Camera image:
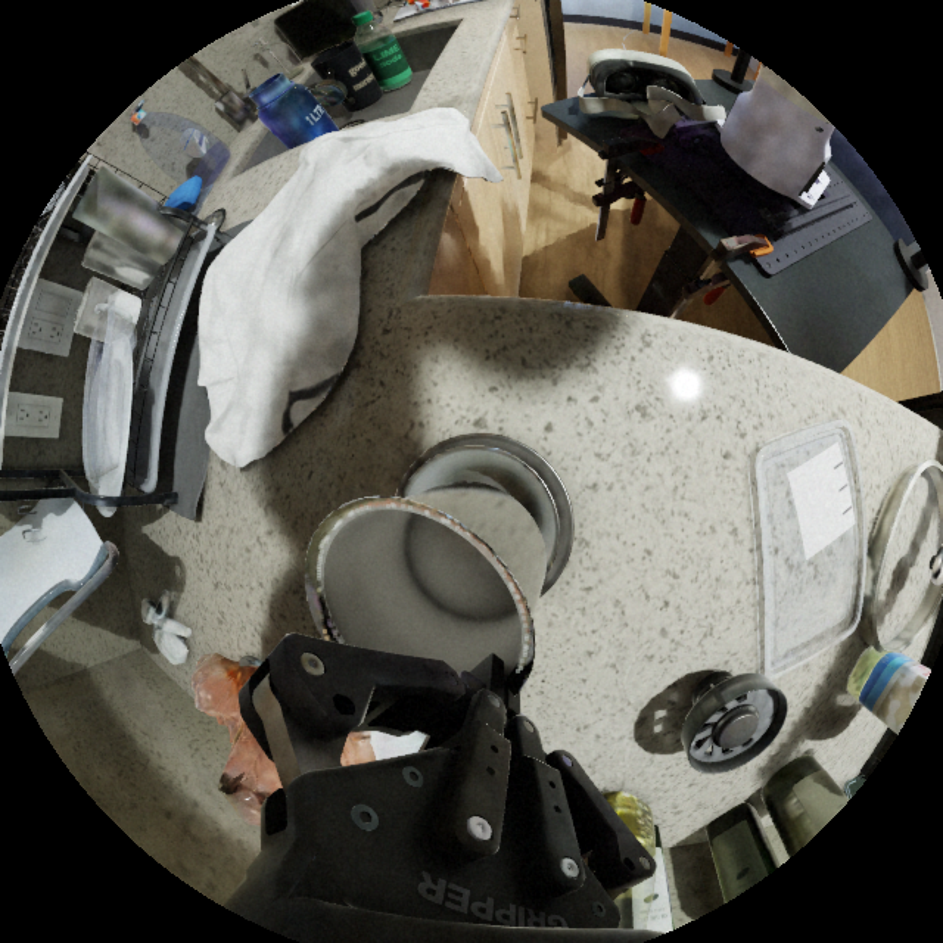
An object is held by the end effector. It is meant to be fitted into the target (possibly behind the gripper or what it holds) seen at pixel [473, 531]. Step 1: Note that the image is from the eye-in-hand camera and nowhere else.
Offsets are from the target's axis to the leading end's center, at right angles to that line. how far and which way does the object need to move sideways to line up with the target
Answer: 3.8 mm left
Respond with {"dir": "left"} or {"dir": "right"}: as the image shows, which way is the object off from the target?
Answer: {"dir": "right"}
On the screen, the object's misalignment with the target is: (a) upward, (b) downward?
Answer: (b) downward
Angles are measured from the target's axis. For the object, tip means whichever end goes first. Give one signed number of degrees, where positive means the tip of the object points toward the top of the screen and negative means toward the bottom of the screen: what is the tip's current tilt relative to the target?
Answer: 8
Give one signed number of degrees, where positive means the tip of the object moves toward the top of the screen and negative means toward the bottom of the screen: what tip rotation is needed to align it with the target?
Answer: -8
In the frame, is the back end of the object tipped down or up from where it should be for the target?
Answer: down
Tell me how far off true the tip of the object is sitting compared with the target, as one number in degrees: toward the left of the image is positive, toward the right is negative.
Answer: -7°
